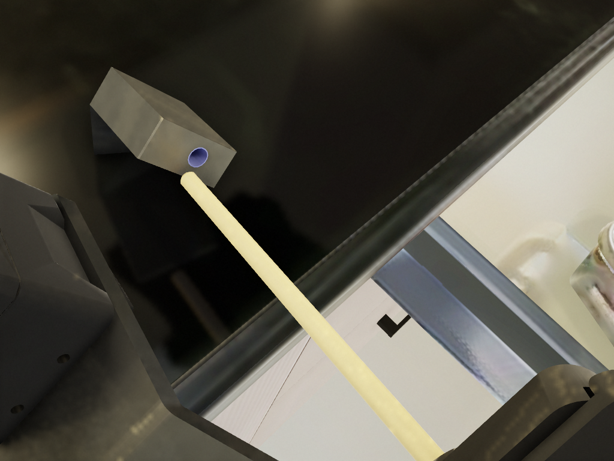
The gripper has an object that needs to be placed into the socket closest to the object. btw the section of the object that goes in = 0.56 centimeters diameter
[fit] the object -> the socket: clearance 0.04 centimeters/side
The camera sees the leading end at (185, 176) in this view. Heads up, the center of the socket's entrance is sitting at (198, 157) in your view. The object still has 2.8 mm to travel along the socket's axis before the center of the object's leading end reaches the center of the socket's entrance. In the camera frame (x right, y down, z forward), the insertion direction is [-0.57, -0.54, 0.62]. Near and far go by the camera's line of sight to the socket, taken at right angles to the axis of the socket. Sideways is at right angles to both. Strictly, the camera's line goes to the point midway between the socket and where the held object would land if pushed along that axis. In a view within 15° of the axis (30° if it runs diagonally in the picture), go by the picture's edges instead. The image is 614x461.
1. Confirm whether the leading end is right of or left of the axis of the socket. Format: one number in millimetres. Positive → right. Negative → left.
-6.8

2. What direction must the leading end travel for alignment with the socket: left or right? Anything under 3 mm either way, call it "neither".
right

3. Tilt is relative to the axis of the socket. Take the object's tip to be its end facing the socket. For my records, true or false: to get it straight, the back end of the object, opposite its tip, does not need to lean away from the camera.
True

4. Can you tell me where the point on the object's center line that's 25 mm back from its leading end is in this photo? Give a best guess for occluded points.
(234, 232)

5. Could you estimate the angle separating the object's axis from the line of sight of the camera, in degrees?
60°

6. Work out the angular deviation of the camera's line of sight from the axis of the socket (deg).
41°

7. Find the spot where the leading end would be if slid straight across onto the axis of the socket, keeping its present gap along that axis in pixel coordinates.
(202, 161)

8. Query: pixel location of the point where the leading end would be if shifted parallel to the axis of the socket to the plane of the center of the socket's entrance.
(181, 171)

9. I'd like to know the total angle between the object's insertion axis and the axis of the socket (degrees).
18°
